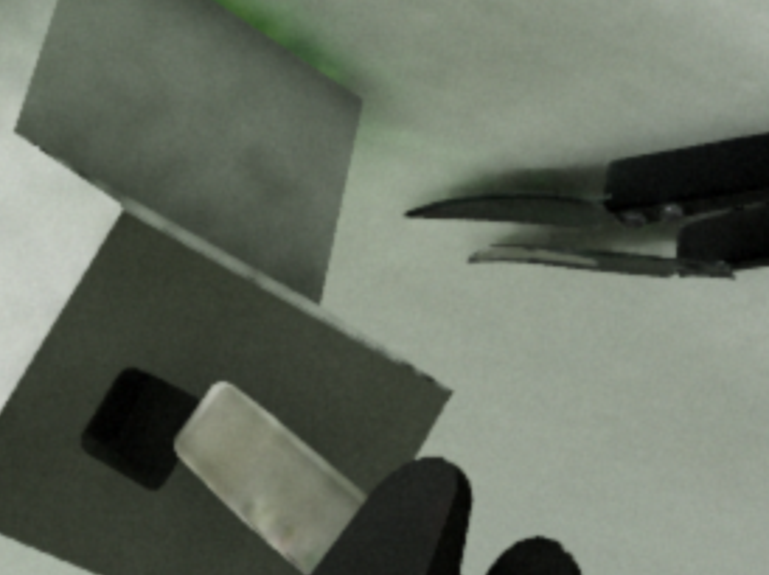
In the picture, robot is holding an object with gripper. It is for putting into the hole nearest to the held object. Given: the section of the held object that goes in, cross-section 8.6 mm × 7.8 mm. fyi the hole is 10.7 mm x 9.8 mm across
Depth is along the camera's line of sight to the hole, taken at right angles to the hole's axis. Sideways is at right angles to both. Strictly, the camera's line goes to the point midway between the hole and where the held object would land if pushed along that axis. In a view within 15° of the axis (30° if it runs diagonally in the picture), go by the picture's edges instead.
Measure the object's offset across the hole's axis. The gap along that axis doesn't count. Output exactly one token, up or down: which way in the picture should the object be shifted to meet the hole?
down
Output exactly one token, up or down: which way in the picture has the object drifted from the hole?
up
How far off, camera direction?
5 mm too close to the camera.
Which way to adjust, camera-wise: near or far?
Far.
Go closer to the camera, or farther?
Farther.
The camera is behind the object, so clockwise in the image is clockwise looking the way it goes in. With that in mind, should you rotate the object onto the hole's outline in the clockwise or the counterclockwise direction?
Rotate it in the counterclockwise direction.
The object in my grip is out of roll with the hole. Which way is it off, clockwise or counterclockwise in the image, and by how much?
Clockwise, by 7°.
